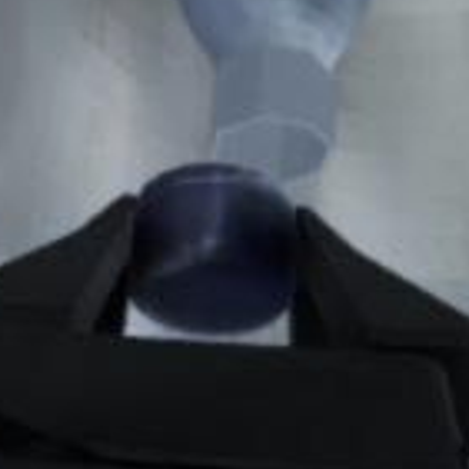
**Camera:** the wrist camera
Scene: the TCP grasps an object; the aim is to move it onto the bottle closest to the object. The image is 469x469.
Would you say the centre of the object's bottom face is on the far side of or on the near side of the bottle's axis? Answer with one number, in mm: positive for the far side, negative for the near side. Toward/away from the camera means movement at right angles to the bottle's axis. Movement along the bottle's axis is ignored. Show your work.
Leading end at (214, 206), bottle at (271, 152)
Gap along the axis ≈ 19.4 mm
Pushed straight on, it lands at (218, 131)
Its miss has a component of 19.8 px to the near side
Scale that way ≈ 2.47 px/mm
Offset = 19.8 / 2.47 = 8.0 mm
Final answer: -8.0
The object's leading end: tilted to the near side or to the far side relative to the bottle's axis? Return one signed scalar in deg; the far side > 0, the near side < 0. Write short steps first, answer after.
Leading end at (214, 206)
20 mm back along its center line: (210, 286)
If it were straight, that would be at (211, 290)
The difference has a component of 4.3 px to the near side
At about 2.13 px/mm, that's 4.3 / 2.13 = 2.0 mm
Its tail end leans asin(2.0 / 20) = 6° that way, so its leading end points to the far side
Final answer: 6
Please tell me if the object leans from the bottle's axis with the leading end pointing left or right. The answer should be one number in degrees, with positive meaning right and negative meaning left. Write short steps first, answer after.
Leading end at (214, 206)
20 mm back along its center line: (210, 286)
If it were straight, that would be at (211, 290)
The difference has a component of 0.7 px left
At about 4.93 px/mm, that's 0.7 / 4.93 = 0.1 mm
Its tail end leans asin(0.1 / 20) = 0° that way
Final answer: 0
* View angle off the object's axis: 54°
